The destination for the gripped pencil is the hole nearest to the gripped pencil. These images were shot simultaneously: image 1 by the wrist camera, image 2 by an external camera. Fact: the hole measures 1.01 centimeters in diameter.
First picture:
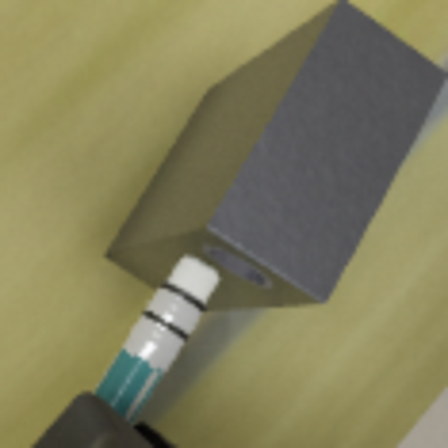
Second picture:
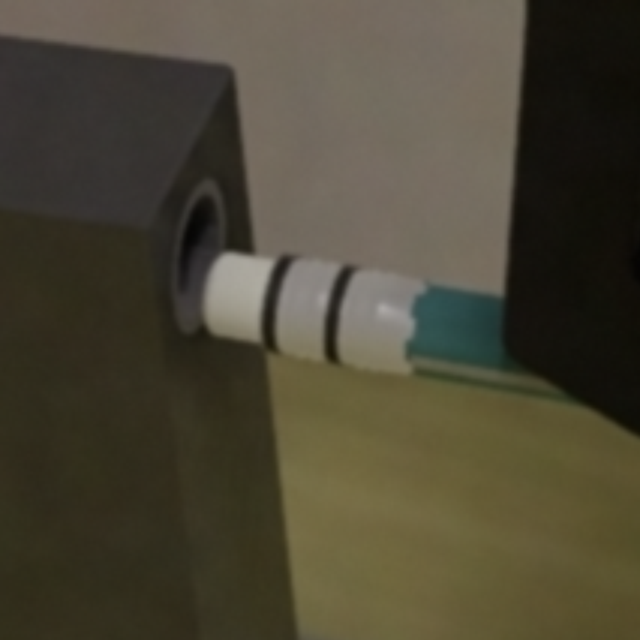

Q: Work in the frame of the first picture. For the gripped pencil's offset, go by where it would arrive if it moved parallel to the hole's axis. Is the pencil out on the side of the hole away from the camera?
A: No

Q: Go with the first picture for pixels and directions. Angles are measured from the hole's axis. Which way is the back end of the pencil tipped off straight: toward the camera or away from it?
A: The back end is tipped away from the camera.

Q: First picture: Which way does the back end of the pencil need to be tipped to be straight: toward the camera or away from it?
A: The back end needs to be tipped toward the camera.

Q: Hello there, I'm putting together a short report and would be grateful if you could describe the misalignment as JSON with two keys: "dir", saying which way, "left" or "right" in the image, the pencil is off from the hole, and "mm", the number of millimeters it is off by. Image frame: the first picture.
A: {"dir": "left", "mm": 5}

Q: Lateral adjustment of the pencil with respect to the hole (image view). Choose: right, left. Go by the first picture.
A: Right

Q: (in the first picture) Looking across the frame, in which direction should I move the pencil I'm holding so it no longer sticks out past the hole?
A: To the right.
